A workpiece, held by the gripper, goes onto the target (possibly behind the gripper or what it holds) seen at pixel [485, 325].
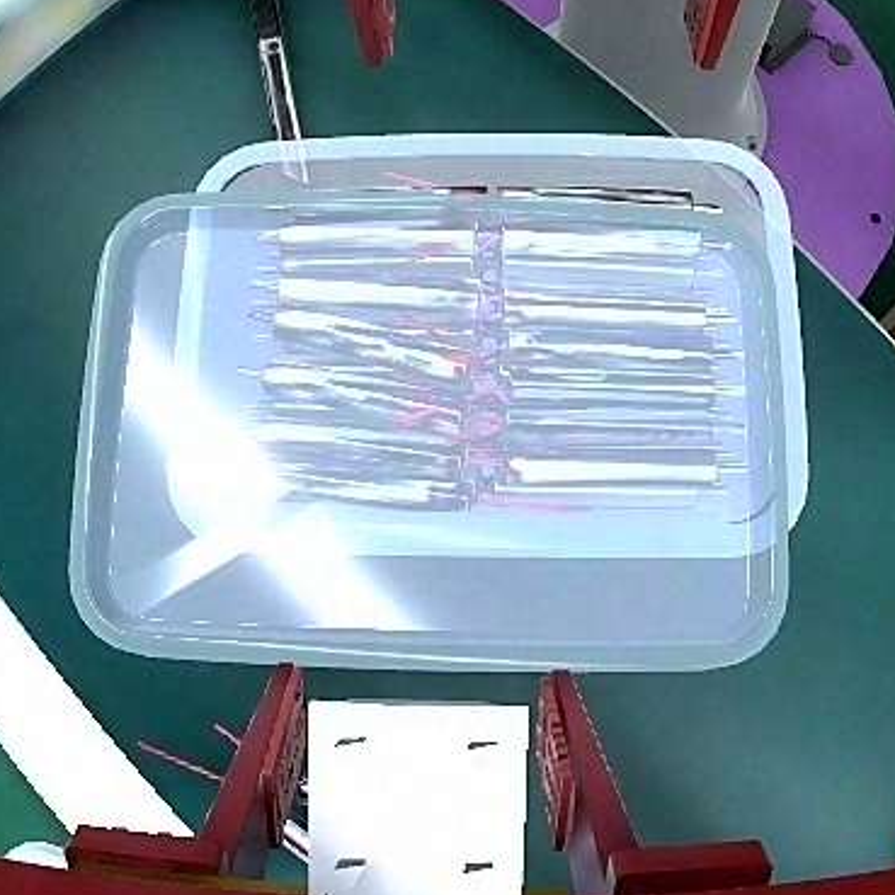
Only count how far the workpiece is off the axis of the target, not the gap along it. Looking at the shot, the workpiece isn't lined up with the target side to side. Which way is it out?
Left

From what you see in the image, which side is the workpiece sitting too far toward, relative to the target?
The left

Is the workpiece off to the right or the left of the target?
It's off to the left.

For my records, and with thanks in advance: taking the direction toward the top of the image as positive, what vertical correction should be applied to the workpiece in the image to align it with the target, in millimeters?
+30 mm

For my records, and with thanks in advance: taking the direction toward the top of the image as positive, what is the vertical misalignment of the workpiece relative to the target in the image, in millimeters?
-30 mm

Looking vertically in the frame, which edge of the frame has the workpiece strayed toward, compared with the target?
The bottom edge

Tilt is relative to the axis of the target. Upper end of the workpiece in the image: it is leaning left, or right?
right
